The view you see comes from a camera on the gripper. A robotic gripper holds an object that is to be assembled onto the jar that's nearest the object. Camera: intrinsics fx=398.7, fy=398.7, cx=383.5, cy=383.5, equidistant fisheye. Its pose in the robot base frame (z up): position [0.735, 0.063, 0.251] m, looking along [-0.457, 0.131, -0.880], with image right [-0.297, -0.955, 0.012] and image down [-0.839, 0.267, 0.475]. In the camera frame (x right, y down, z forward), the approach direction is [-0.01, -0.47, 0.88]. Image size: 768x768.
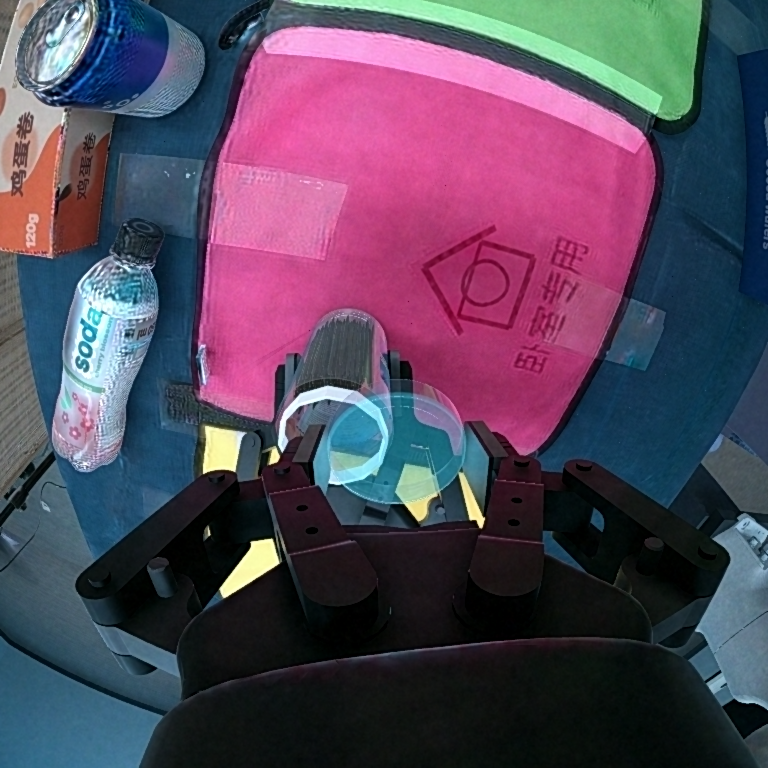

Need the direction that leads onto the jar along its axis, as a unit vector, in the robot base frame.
[0.00, 0.00, -1.00]
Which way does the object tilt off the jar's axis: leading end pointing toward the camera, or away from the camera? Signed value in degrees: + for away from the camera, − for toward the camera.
0
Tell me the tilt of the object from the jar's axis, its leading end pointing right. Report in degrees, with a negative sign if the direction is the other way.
0
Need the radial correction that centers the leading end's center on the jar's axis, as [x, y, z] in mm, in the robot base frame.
[0.7, 28.3, 0.0]
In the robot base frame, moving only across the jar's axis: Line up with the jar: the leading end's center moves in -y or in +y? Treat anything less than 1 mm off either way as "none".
+y
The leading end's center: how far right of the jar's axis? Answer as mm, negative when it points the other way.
27
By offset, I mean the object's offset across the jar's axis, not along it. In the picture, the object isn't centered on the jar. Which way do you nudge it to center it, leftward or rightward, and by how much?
Leftward, 27 mm
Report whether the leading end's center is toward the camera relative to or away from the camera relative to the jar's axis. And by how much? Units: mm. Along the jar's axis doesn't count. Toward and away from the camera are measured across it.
10 mm toward
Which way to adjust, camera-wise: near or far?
Far.
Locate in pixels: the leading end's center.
(395, 437)
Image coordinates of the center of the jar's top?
(332, 444)
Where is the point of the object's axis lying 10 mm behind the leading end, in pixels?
(396, 452)
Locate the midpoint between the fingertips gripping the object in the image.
(396, 449)
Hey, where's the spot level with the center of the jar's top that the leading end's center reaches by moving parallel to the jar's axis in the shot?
(395, 429)
